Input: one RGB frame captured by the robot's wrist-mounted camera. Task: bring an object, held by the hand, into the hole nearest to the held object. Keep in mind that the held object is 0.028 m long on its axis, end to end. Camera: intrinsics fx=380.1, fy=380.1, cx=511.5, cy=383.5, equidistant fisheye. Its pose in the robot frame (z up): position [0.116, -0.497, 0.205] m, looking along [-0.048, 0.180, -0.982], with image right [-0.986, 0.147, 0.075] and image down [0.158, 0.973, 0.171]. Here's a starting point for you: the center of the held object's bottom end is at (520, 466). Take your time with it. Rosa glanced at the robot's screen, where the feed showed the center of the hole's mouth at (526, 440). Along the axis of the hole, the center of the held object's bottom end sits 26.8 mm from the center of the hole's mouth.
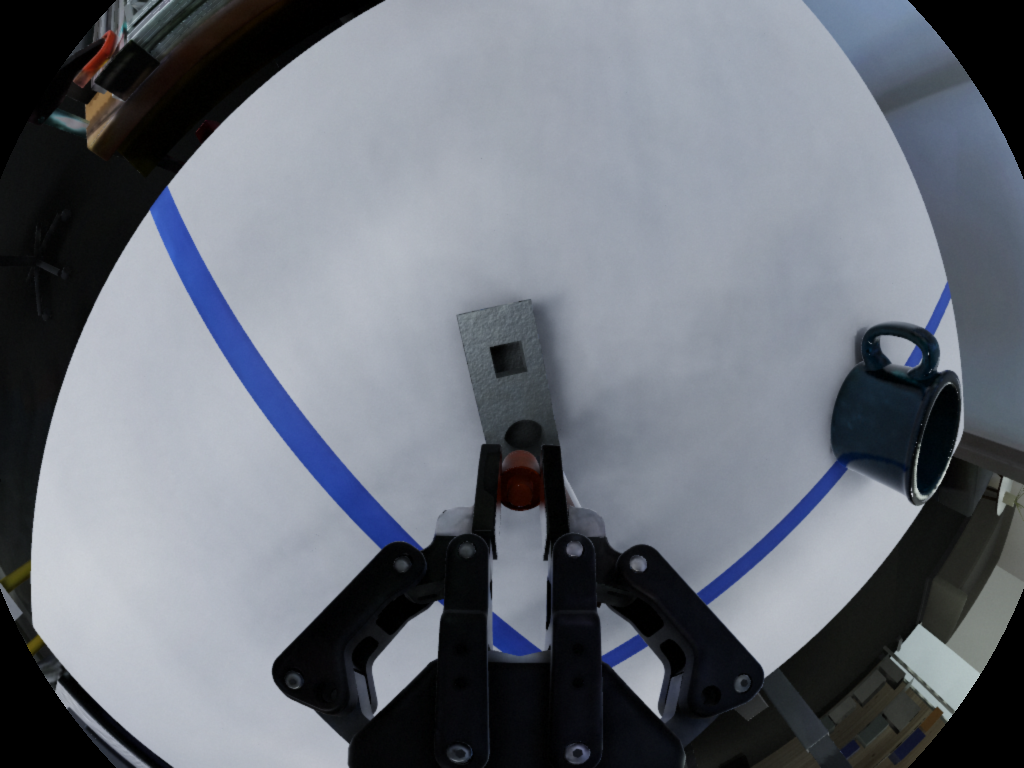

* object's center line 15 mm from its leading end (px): (520, 480)
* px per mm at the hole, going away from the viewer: 1.9
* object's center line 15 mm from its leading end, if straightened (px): (524, 481)
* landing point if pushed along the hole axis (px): (515, 445)
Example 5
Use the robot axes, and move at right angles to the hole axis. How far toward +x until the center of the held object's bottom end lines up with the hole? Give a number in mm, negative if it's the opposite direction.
-5.7
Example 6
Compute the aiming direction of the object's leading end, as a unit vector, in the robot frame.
[-0.10, 0.02, -1.00]
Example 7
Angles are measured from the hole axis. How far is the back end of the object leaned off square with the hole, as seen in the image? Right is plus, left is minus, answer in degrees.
-5.2°
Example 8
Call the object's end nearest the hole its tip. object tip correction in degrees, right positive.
-5.2
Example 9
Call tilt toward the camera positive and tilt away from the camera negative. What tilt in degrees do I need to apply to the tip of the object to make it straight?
+2.2°
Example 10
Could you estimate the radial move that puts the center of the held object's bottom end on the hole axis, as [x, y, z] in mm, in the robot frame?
[-5.7, -1.7, 0.0]
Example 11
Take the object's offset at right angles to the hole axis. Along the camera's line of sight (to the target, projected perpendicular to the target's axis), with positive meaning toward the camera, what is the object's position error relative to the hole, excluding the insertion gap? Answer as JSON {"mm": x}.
{"mm": -0.9}
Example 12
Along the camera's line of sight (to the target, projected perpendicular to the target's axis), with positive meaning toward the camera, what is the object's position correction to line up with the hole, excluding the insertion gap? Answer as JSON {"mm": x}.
{"mm": 0.9}
